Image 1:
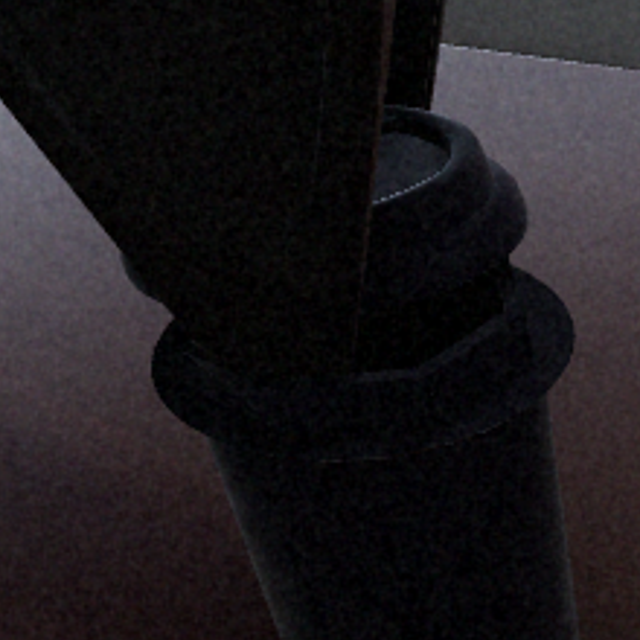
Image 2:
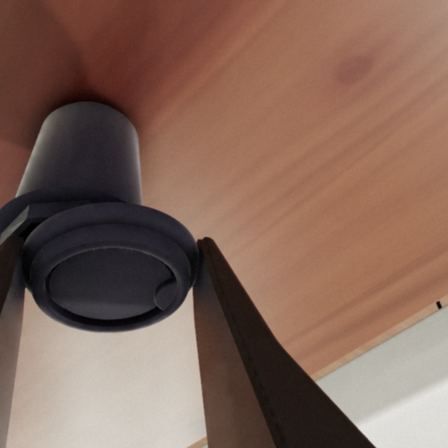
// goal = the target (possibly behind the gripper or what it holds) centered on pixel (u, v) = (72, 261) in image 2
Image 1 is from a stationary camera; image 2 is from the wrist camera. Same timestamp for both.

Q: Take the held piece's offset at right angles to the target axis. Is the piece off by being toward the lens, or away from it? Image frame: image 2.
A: Toward the lens, 3.5 mm.
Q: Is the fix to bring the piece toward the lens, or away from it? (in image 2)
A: Away from the lens, 3.5 mm.
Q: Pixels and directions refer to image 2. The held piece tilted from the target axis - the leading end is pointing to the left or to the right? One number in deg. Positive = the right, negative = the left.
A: -4
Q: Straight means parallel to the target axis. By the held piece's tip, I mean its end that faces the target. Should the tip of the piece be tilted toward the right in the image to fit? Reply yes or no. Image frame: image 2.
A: yes
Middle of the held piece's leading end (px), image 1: (317, 235)
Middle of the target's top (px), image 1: (341, 295)
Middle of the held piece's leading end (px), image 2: (111, 261)
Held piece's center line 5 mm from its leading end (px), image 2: (111, 281)
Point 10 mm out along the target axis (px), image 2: (67, 302)
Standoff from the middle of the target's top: 1.7 mm
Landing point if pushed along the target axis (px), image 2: (111, 254)
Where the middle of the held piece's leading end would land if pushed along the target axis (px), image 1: (322, 252)
